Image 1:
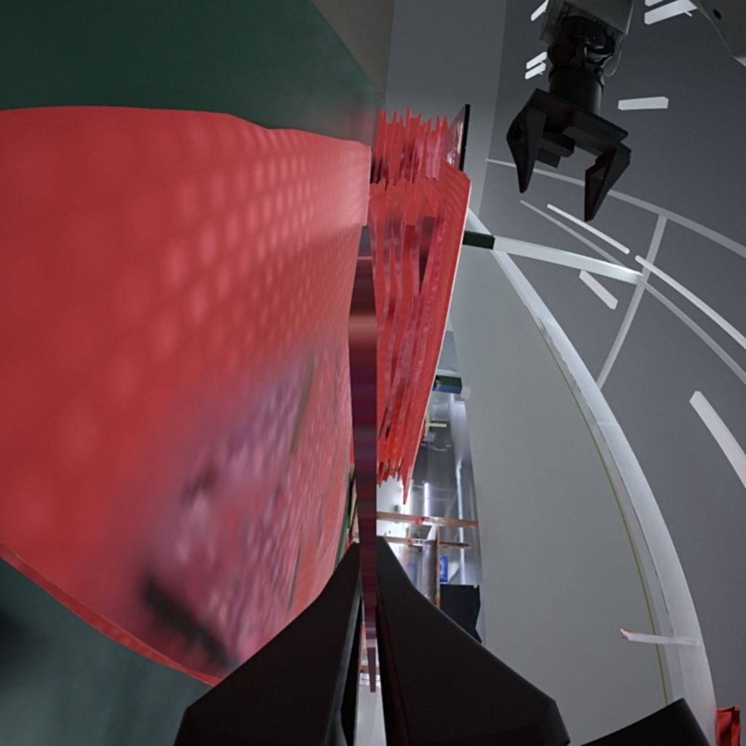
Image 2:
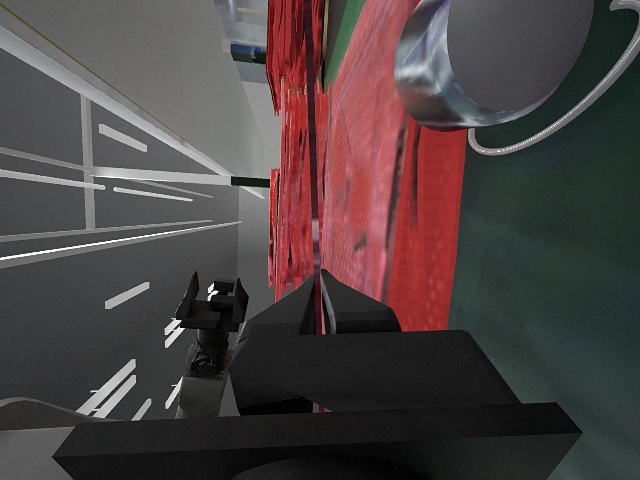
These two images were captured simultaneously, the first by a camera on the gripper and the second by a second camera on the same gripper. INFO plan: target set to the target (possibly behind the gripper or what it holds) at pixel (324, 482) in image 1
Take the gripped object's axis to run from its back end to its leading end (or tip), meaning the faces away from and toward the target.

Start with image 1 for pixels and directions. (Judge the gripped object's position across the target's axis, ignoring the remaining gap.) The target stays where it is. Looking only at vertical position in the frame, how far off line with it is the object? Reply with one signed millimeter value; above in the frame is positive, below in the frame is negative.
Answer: -3.3 mm

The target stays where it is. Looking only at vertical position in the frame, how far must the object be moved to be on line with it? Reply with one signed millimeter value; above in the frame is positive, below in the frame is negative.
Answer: +3.3 mm

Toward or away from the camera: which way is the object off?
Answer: Away from the camera

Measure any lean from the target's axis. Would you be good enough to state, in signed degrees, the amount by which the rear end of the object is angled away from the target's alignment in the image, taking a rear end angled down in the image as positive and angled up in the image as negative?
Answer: -8°

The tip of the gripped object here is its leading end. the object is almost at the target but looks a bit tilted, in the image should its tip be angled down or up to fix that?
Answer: its tip should be angled up.
